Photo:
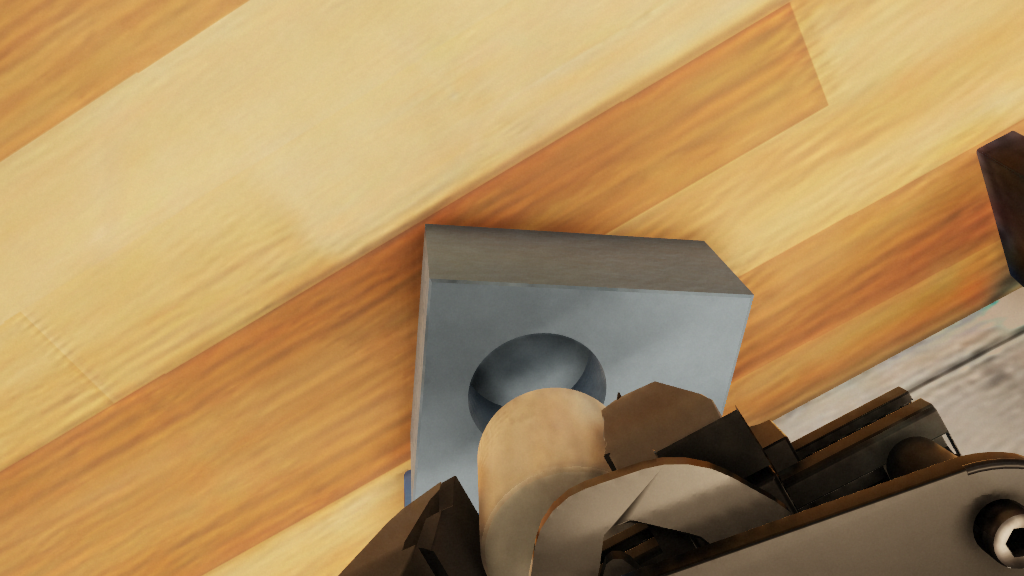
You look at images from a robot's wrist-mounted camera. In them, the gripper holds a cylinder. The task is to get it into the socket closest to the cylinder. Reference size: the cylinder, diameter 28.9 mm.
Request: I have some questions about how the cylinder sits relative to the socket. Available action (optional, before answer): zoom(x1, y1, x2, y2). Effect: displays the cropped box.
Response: zoom(360, 186, 750, 576)
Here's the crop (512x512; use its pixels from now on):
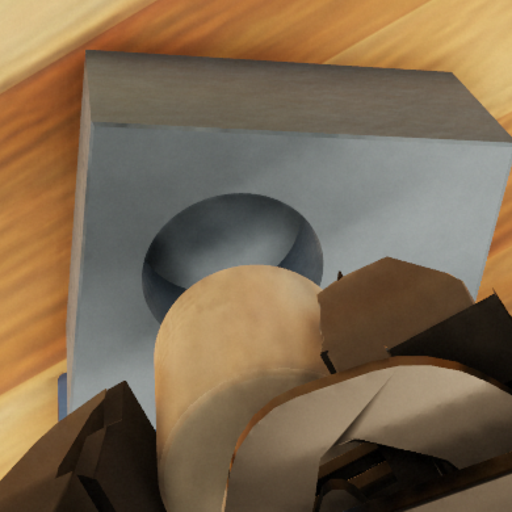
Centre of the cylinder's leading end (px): [251, 351]
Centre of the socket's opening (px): [233, 274]
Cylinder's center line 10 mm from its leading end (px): [259, 386]
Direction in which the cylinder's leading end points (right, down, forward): [-0.06, -0.29, 0.95]
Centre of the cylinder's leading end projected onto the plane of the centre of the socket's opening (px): [224, 255]
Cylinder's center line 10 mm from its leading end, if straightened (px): [263, 394]
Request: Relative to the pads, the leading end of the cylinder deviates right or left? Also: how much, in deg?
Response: 0°
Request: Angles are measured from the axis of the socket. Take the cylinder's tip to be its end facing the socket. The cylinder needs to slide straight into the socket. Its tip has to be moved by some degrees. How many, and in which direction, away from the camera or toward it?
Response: 9 degrees, toward the camera.
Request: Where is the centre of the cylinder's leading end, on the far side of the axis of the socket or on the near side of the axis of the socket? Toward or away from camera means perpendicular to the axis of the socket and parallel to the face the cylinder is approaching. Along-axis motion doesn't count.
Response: Near side
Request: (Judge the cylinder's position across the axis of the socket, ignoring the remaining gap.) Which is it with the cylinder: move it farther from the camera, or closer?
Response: Move it farther from the camera, 4 mm.
